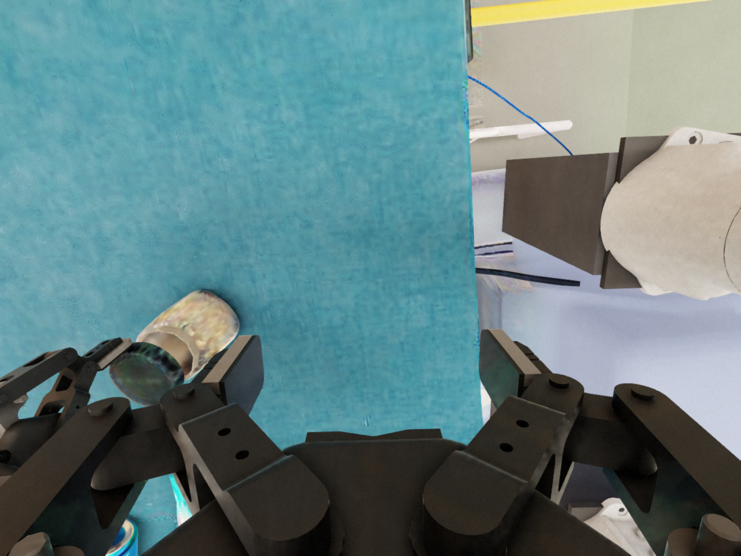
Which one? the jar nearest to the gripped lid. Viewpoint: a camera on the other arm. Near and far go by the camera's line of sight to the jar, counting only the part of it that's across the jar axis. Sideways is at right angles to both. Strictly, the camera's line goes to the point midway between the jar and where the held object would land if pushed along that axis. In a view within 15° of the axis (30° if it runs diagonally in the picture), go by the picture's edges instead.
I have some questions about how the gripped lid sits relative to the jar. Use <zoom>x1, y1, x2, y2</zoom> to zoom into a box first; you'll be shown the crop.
<zoom>90, 310, 230, 450</zoom>
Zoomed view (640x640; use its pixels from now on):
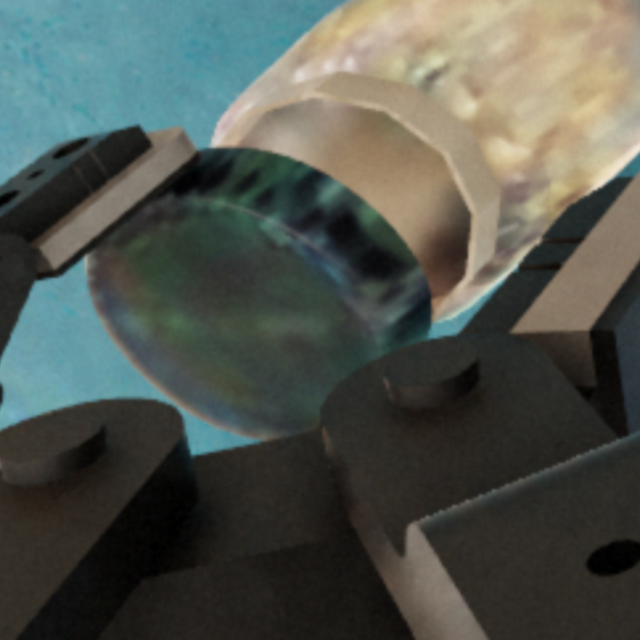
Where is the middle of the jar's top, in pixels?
(339, 219)
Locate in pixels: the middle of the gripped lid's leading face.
(284, 277)
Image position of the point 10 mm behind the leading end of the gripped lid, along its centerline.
(251, 310)
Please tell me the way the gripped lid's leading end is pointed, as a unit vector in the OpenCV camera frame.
[0.17, -0.45, 0.88]
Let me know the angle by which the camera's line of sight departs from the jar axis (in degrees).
39 degrees
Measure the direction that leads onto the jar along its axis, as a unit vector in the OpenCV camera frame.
[0.00, -0.28, 0.96]
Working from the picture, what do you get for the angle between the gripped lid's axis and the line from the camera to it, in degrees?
55 degrees
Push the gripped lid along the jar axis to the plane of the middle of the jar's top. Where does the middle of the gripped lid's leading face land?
(345, 221)
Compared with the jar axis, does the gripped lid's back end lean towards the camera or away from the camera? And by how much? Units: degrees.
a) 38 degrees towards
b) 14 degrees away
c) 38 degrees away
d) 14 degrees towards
b
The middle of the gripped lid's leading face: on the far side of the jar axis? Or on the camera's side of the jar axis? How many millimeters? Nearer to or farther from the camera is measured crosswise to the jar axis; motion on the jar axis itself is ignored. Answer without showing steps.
camera's side, 1 mm
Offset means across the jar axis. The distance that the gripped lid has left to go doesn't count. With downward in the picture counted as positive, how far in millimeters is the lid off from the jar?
+1 mm
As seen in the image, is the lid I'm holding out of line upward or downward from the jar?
downward
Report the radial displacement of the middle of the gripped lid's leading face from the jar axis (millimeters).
1 mm
